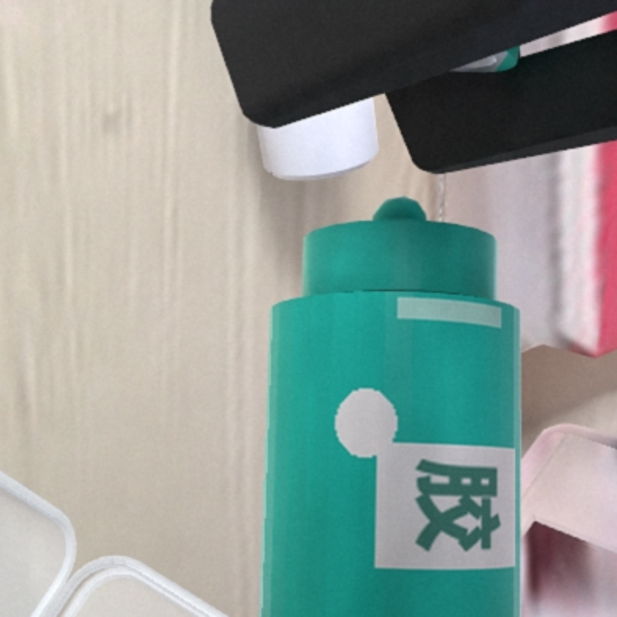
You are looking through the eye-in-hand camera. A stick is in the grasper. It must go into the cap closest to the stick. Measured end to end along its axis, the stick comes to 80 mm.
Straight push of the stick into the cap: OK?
Not yet. Tilt the stick's rear end 9.6° left and 13.5° to the far side, pivoting on its leading end. Shift the stick 4 mm left. Then guide it straight in.
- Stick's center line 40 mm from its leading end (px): (395, 597)
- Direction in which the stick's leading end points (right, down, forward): [0.02, -0.99, 0.16]
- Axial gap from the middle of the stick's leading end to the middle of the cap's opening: 15 mm
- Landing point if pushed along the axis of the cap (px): (428, 49)
